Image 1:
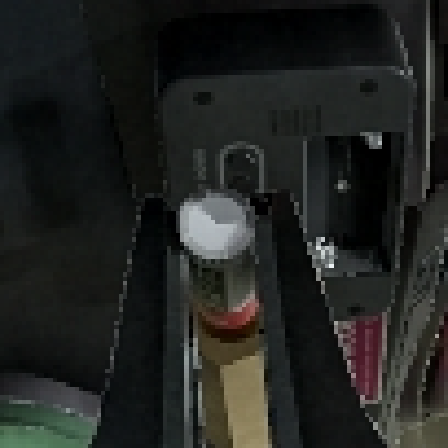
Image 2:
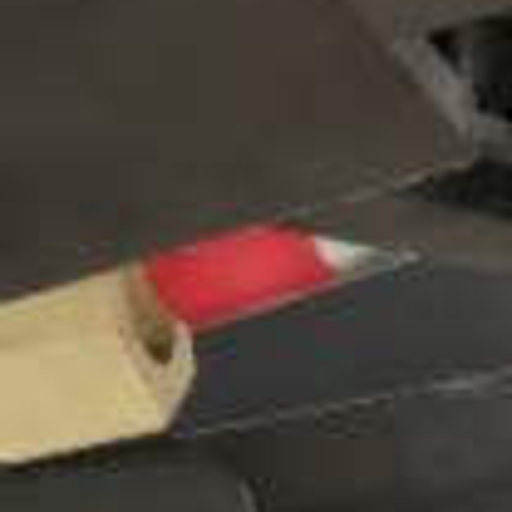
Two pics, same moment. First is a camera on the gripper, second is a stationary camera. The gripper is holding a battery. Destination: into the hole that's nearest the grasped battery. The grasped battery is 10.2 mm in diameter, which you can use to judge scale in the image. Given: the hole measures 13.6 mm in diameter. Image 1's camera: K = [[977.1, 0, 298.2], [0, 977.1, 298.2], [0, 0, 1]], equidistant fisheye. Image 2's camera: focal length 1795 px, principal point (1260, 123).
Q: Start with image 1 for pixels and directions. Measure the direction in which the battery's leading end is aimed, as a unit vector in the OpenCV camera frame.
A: [-0.04, 0.24, 0.97]
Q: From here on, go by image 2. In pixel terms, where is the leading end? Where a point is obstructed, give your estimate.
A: (159, 274)
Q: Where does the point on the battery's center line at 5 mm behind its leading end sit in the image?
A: (222, 253)
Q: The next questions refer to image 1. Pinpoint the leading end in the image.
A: (228, 302)
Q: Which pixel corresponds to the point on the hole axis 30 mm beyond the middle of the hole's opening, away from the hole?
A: (221, 213)
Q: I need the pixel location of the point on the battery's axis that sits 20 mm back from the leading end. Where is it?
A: (223, 272)
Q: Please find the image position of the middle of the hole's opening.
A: (231, 306)
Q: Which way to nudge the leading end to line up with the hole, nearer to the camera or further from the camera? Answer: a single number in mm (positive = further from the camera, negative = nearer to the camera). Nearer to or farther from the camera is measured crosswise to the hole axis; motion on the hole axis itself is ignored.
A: 0
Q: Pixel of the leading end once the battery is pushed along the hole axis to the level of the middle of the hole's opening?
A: (228, 304)
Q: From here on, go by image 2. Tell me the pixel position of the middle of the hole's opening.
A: (146, 280)
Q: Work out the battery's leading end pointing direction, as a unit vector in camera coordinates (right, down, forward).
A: [-0.94, 0.32, -0.11]
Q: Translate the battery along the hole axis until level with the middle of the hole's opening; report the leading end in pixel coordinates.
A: (147, 276)
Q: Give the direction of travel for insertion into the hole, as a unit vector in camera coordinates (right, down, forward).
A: [-0.93, 0.20, -0.31]
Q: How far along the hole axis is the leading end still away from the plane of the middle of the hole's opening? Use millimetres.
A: 1 mm
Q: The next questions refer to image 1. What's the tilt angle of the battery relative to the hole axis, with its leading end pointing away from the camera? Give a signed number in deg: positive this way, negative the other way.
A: 14
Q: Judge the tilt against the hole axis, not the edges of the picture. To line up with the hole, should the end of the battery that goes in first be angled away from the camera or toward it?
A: toward
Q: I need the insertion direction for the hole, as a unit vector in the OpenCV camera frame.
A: [-0.01, 0.46, 0.89]
